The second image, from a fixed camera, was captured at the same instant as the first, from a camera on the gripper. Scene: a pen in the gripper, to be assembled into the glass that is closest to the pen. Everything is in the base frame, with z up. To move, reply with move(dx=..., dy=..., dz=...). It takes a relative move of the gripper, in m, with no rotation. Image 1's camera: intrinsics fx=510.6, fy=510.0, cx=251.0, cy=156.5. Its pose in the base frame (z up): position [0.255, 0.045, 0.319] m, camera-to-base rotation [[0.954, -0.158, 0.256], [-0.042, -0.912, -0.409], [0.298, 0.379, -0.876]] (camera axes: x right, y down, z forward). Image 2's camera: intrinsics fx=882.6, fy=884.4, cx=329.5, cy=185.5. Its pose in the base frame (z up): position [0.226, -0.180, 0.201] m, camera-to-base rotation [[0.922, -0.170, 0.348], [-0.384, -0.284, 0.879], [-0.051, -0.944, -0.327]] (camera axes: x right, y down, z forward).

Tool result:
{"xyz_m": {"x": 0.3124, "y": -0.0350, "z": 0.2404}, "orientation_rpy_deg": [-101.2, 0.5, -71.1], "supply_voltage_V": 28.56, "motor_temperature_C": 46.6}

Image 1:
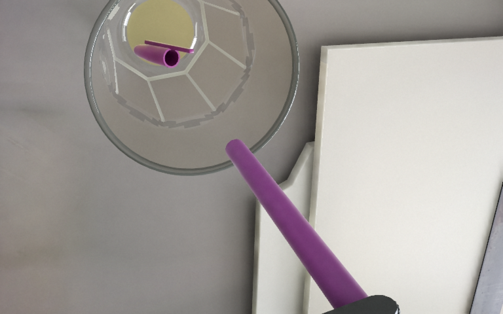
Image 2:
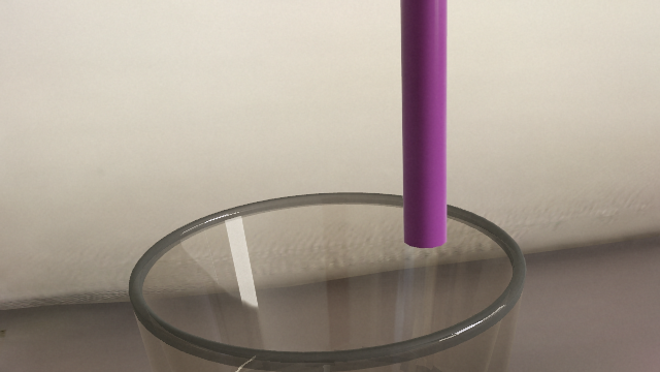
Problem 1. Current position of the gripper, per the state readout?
{"x": 0.3124, "y": -0.0350, "z": 0.2404}
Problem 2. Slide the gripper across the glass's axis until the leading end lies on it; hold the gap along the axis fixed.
move(dx=-0.0102, dy=0.0281, dz=0.0000)
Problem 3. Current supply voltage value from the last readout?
28.56 V
